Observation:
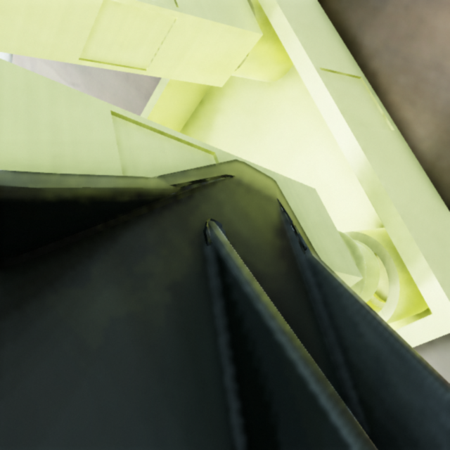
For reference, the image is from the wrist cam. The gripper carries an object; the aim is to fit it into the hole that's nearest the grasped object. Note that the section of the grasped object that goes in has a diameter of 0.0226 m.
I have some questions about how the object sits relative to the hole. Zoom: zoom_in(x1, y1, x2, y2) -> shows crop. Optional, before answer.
zoom_in(280, 200, 430, 350)
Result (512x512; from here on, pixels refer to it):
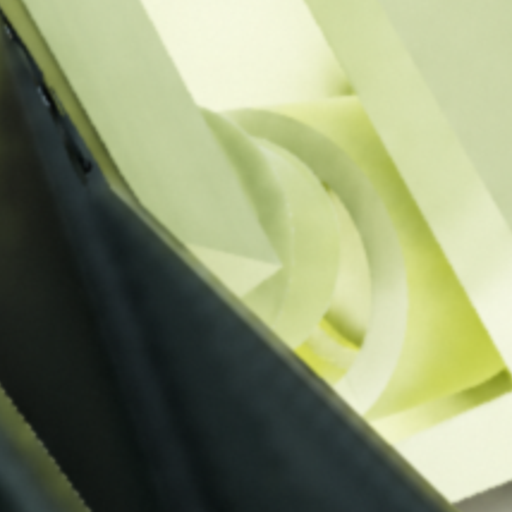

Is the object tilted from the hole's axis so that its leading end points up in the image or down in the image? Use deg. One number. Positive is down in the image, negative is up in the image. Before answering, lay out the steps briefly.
Leading end at (244, 256)
10 mm back along its center line: (177, 239)
If it were straight, that would be at (174, 271)
The difference has a component of 29.8 px up in the image
At about 11.64 px/mm, that's 29.8 / 11.64 = 2.6 mm
Its tail end leans asin(2.6 / 10) = 15° that way, so its leading end points down in the image
Final answer: +15

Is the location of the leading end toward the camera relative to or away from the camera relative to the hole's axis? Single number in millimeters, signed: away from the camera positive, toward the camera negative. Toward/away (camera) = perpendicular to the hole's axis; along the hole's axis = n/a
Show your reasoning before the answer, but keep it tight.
Leading end at (244, 256), hole at (253, 276)
Gap along the axis ≈ 5.4 mm
Pushed straight in, it lands at (280, 248)
Its miss has a component of 33.3 px toward the camera
Scale that way ≈ 8.8 px/mm
Offset = 33.3 / 8.8 = 3.8 mm
Final answer: -3.8

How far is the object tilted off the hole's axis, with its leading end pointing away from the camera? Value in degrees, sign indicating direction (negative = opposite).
+6

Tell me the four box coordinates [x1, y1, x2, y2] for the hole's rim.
[149, 145, 371, 405]

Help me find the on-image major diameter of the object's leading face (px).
228 px

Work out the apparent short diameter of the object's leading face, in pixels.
191 px

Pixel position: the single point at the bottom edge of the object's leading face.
(258, 370)

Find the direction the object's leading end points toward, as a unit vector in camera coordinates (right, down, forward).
[0.76, 0.21, 0.62]
